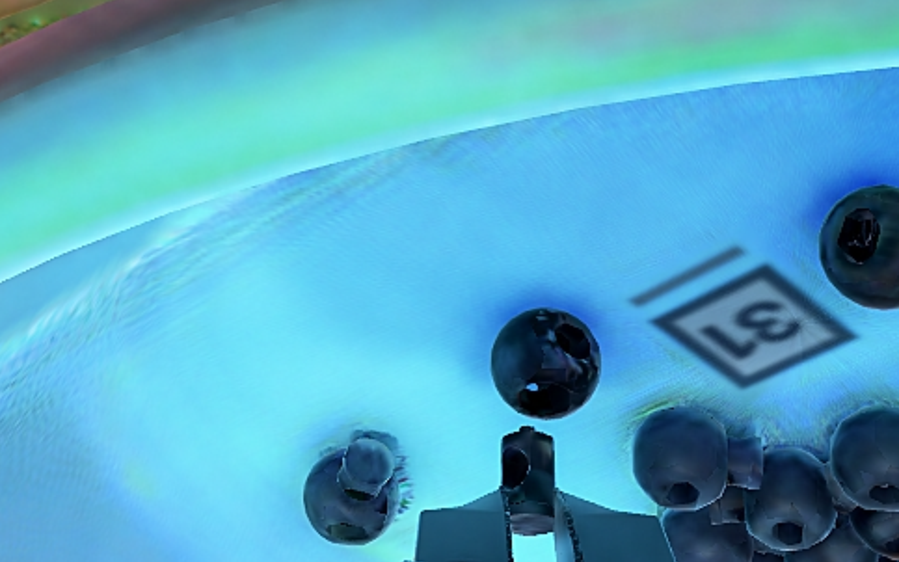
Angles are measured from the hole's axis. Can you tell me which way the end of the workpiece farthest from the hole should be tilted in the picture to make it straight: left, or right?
Left
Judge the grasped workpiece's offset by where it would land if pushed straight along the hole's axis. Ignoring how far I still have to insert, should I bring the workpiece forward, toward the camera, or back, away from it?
I should bring it back.
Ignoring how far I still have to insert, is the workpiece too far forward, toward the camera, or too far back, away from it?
It's too far forward.
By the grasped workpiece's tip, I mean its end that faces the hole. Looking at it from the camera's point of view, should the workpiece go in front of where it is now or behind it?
behind
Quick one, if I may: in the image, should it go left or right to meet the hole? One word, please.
right
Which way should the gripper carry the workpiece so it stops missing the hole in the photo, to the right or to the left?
It should carry it to the right.
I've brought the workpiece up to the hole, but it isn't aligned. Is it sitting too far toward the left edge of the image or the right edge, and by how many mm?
The left edge, 2.7 mm
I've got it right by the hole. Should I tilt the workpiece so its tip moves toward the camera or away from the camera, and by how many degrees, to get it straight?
Tip away from the camera, 9°
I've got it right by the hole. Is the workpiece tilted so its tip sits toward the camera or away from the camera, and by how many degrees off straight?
Tip toward the camera, 9°
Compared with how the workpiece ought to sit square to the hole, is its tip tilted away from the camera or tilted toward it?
Toward it
